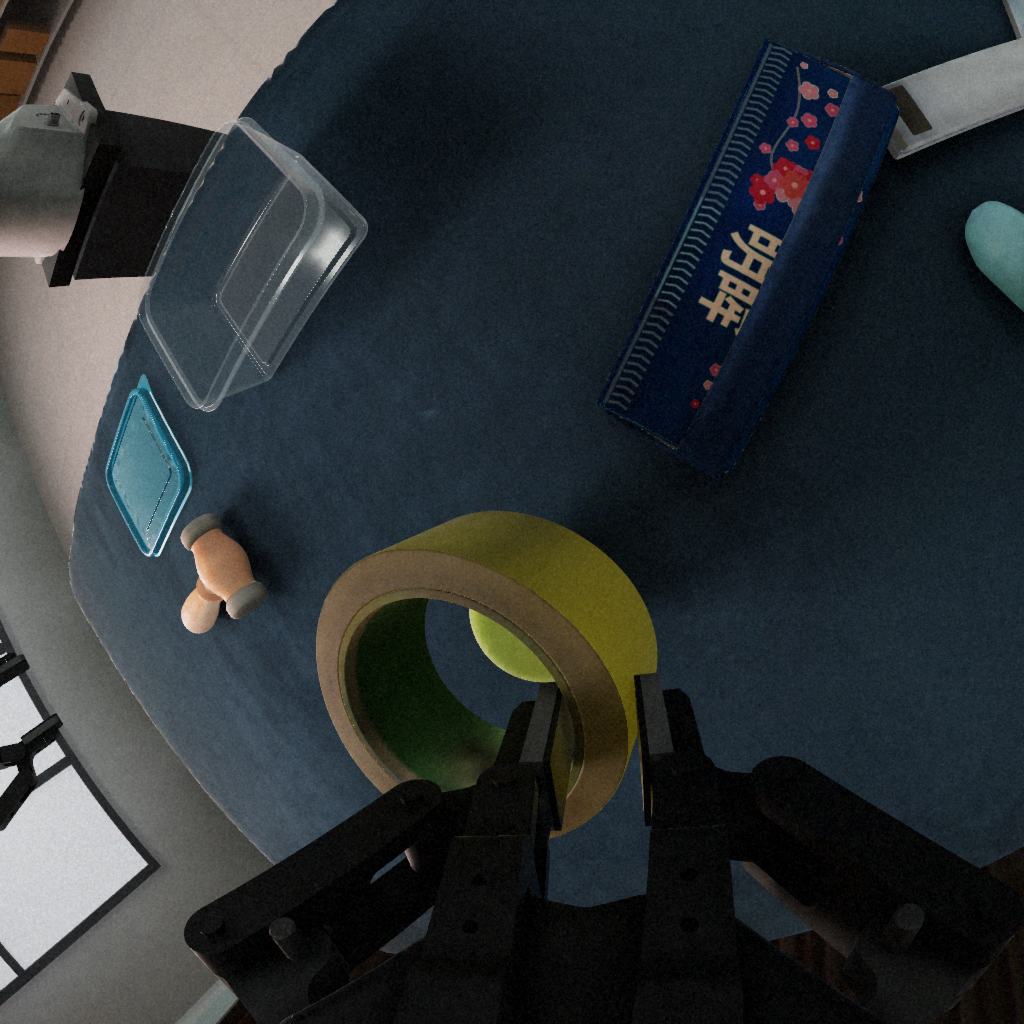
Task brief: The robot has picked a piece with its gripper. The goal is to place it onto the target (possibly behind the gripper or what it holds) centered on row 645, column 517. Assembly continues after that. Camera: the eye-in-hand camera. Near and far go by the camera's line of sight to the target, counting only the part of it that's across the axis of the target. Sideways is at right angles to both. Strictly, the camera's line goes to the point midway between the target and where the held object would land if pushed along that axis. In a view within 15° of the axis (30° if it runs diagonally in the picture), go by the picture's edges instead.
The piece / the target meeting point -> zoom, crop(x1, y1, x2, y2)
crop(350, 460, 710, 820)
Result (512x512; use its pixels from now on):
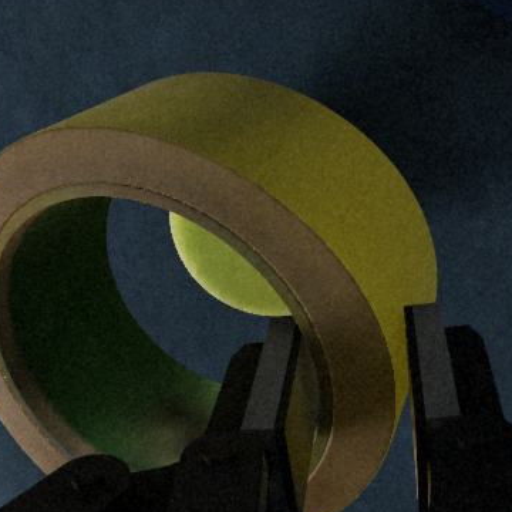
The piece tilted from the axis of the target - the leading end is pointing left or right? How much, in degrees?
4° right
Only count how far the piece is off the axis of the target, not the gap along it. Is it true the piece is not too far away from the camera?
Yes
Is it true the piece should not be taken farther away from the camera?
No
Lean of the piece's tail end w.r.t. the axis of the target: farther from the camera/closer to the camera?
closer
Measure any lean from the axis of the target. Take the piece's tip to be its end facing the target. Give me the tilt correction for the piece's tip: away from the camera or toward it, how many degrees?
Toward the camera, 5°
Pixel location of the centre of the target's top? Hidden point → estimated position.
[238, 263]
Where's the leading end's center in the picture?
[232, 270]
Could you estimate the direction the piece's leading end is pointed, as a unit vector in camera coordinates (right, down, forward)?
[0.39, -0.20, 0.90]
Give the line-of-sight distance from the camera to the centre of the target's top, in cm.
19.9 cm
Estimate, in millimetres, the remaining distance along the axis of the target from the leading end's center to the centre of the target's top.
8 mm
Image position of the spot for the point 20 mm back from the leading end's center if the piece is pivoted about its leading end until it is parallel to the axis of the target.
[201, 313]
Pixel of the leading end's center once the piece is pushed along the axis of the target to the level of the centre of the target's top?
[243, 255]
